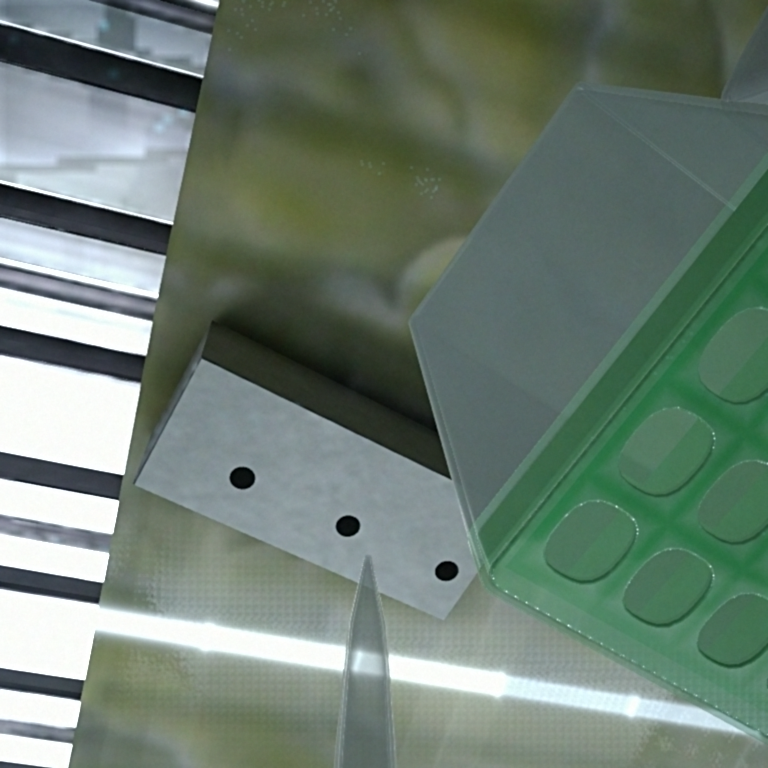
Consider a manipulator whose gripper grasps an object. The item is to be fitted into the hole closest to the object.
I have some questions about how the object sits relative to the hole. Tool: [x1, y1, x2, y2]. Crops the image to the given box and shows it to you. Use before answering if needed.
[220, 450, 440, 670]
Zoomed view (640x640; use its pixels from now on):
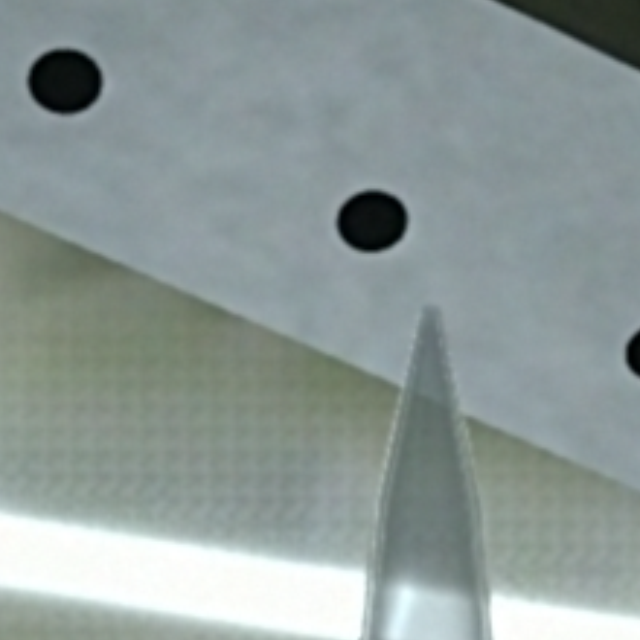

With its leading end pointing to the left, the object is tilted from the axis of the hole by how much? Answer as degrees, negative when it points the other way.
-3

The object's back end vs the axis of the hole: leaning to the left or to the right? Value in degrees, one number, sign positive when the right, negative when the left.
-3
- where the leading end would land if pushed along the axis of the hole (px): x=412, y=166
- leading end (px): x=430, y=315
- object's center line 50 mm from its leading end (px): x=426, y=627
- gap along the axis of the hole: 25.9 mm

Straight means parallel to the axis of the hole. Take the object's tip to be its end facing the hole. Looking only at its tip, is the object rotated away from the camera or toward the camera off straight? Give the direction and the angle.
Away from the camera, 9°
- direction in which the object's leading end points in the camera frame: [-0.01, -0.24, 0.97]
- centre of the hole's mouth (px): x=372, y=221

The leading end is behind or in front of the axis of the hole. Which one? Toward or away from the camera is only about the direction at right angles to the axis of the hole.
in front

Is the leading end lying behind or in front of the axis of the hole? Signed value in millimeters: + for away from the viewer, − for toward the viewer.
-5.7
